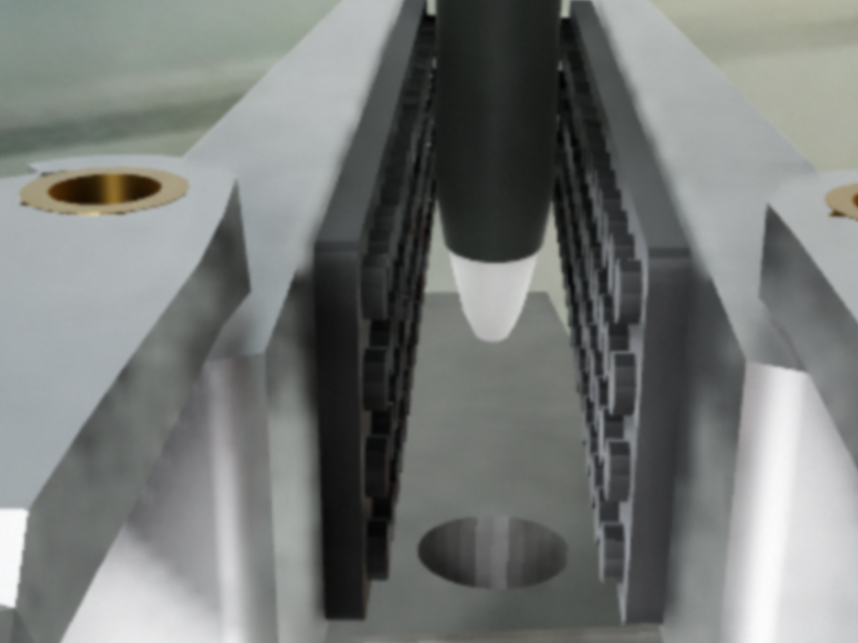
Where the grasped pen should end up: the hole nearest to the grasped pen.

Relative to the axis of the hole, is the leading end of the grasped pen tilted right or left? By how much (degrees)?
1° right

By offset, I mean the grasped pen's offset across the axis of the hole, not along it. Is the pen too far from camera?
No

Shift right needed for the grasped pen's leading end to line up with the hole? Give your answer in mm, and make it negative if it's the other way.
+1

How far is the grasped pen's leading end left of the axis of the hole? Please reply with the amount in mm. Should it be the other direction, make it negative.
+1

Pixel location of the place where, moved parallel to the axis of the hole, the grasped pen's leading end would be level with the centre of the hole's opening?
(484, 558)

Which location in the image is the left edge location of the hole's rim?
(417, 547)

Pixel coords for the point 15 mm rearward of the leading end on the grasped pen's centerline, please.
(494, 194)

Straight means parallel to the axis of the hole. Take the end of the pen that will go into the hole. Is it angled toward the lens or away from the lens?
Away from the lens

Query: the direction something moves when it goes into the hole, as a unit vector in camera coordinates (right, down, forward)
[-0.03, 0.94, 0.35]

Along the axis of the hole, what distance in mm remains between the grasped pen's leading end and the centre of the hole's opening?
25 mm

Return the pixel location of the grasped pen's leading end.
(491, 334)
